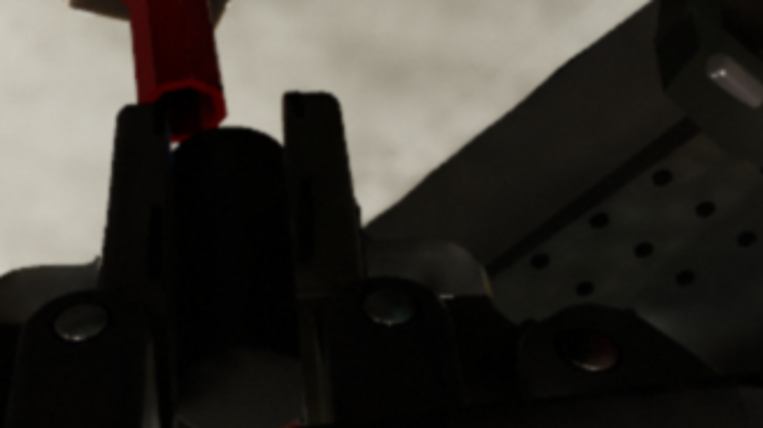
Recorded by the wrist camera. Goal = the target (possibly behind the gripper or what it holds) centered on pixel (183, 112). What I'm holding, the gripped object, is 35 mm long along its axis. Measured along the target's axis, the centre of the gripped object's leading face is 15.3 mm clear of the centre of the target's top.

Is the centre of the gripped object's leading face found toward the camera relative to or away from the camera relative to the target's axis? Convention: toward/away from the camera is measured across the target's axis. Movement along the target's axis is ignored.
Toward
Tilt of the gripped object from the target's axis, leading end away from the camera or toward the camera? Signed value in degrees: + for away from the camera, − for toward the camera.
1
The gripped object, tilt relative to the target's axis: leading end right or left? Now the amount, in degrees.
3° right
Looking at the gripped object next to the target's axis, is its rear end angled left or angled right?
Left
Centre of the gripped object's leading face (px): (227, 171)
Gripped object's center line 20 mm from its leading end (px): (236, 290)
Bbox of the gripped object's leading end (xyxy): [162, 124, 291, 215]
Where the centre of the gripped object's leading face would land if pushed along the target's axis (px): (215, 91)
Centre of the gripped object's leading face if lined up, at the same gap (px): (193, 192)
